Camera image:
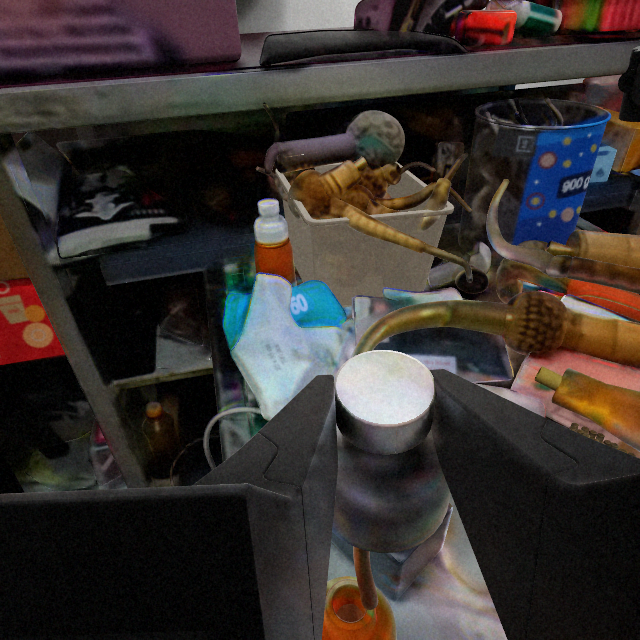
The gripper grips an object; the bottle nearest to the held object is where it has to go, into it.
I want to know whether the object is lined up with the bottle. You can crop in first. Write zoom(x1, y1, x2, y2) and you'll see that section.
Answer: zoom(300, 500, 440, 640)
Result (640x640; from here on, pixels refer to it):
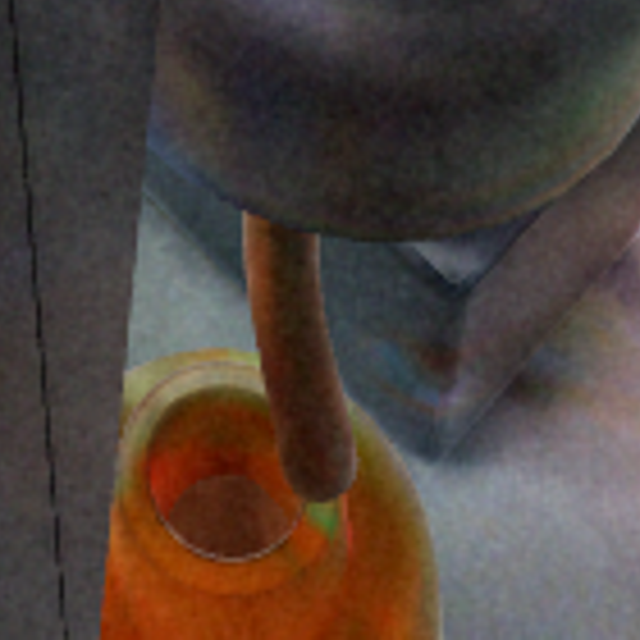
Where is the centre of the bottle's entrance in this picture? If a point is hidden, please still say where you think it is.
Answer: (227, 470)
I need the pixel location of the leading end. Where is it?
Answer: (317, 462)
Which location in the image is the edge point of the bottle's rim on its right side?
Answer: (307, 476)
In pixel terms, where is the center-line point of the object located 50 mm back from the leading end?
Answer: (327, 201)
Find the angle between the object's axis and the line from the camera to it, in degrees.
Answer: 19°
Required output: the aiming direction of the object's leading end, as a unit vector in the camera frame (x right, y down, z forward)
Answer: [0.05, 0.76, 0.64]
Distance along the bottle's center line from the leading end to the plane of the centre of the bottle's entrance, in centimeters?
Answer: 1.33 cm
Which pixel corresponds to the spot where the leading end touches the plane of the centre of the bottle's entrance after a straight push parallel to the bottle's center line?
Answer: (314, 530)
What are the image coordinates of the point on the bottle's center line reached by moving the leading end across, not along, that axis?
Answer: (227, 402)
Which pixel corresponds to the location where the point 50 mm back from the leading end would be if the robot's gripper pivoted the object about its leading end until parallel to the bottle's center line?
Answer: (332, 148)
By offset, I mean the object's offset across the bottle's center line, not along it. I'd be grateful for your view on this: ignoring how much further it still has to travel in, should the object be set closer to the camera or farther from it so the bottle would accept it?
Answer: farther
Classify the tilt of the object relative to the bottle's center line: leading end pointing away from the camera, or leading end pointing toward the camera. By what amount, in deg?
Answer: Away, 5°
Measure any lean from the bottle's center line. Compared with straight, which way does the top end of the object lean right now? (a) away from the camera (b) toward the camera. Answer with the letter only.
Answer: b
